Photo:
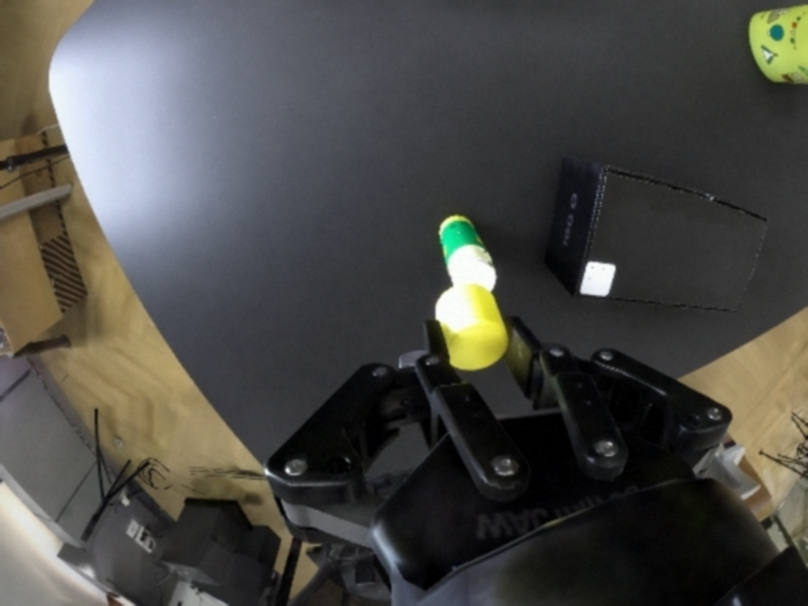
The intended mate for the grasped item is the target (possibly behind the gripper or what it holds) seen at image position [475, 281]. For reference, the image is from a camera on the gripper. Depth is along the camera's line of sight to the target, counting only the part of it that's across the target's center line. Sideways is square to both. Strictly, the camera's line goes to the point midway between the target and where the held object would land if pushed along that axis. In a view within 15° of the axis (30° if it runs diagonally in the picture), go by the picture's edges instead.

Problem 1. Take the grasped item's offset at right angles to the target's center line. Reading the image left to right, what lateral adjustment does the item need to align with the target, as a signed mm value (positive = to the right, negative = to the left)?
+10 mm
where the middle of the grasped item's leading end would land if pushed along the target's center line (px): [458, 281]
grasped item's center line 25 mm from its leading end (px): [474, 341]
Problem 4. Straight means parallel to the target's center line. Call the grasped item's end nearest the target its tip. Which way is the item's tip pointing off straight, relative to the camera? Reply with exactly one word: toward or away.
toward
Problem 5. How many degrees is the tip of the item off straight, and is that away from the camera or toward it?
10°, toward the camera
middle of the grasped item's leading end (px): [465, 308]
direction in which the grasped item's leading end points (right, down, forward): [-0.03, -0.59, 0.81]
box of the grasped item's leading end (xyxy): [435, 283, 495, 331]
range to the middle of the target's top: 22.1 cm
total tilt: 10 degrees
